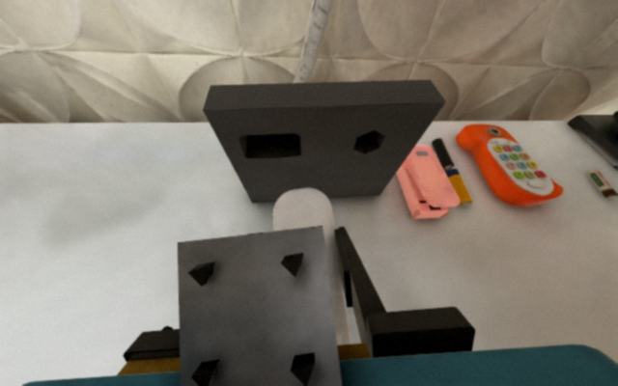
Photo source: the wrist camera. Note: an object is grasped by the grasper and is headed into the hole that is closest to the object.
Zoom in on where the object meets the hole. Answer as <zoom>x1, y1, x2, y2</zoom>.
<zoom>200, 70, 380, 250</zoom>
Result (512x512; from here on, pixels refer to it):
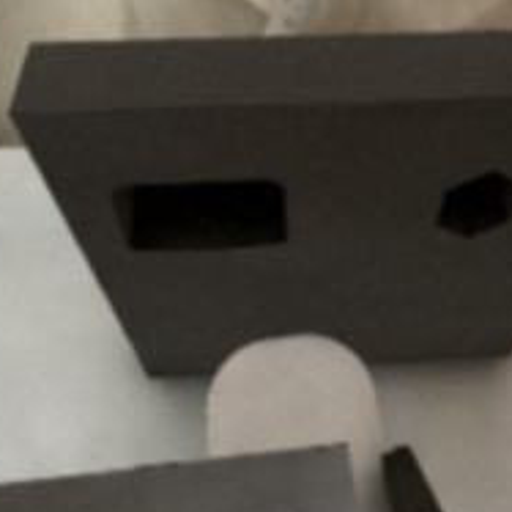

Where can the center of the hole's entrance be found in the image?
(203,219)

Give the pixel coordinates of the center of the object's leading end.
(287,343)

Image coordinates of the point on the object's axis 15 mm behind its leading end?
(292,400)

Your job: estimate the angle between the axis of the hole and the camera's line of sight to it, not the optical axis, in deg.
46.2

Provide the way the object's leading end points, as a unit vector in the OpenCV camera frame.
[-0.11, -0.96, 0.25]

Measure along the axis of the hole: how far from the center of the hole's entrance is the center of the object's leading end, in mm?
33.2 mm

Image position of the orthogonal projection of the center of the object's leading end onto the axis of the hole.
(201,321)

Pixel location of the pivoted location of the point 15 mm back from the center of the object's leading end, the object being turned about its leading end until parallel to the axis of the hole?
(290,395)

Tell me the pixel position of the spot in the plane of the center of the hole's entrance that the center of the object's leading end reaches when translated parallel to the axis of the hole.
(280,247)

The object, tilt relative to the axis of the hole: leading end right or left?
left

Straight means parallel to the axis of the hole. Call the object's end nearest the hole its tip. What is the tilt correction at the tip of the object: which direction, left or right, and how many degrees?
Right, 3.3°

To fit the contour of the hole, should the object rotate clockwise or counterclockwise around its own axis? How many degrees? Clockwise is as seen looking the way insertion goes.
9.8° clockwise

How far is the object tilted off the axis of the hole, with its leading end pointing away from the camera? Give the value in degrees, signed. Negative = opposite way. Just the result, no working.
-15.1

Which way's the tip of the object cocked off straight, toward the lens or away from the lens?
Toward

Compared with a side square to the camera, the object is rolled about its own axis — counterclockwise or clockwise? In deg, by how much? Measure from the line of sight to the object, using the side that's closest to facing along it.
8.0° counterclockwise

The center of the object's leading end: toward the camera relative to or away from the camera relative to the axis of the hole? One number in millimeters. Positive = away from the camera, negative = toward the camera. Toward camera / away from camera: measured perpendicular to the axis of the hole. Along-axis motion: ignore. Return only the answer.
11.2

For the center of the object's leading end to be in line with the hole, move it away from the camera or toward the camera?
toward
